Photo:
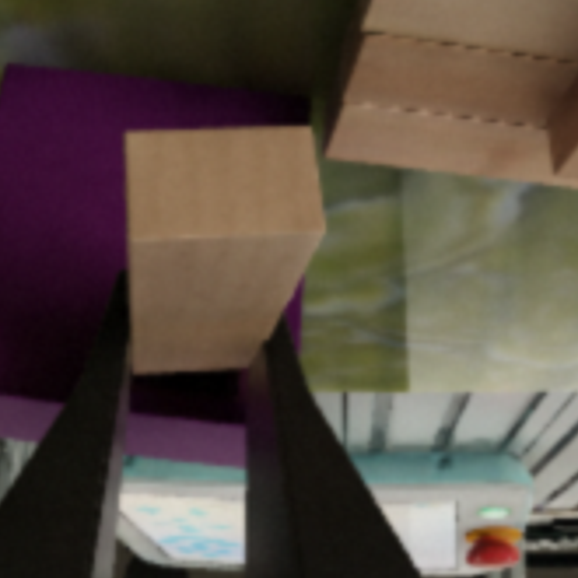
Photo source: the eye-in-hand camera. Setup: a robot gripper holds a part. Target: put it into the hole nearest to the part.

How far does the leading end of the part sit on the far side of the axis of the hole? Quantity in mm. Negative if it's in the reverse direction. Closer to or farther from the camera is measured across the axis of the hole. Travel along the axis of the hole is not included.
0.7
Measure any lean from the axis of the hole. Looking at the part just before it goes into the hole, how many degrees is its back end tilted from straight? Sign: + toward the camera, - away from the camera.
+4°
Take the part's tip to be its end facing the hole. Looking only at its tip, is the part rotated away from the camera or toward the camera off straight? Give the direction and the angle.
Away from the camera, 4°
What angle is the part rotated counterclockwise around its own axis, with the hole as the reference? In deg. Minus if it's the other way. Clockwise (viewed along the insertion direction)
10
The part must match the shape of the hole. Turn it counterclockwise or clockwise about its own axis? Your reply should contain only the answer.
Clockwise
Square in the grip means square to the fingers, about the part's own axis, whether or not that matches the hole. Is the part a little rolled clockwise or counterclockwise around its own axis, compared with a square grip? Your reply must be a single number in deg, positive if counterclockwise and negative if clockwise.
6
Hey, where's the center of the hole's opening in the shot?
(177, 348)
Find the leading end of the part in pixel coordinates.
(190, 335)
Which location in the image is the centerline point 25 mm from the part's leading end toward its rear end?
(198, 299)
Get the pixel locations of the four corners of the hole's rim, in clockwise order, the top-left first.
(118, 301), (245, 316), (238, 396), (107, 381)
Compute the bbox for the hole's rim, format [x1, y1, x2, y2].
[107, 301, 245, 396]
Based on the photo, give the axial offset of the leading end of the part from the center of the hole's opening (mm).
7.7
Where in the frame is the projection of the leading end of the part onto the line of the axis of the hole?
(179, 337)
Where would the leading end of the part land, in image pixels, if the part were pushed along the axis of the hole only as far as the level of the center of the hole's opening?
(188, 347)
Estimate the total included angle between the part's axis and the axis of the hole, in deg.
4
